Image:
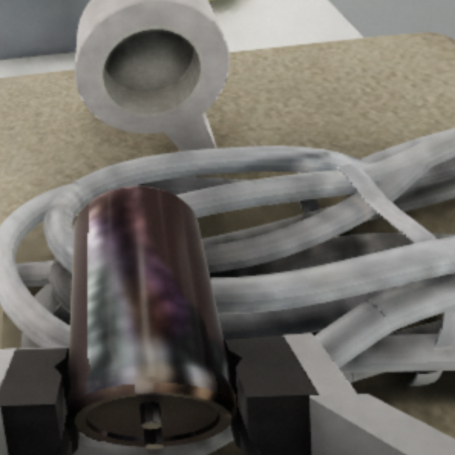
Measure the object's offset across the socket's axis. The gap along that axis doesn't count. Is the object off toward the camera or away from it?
away
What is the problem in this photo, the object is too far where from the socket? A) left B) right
A
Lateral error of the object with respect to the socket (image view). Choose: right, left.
Left
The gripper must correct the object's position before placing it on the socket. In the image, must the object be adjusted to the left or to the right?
To the right
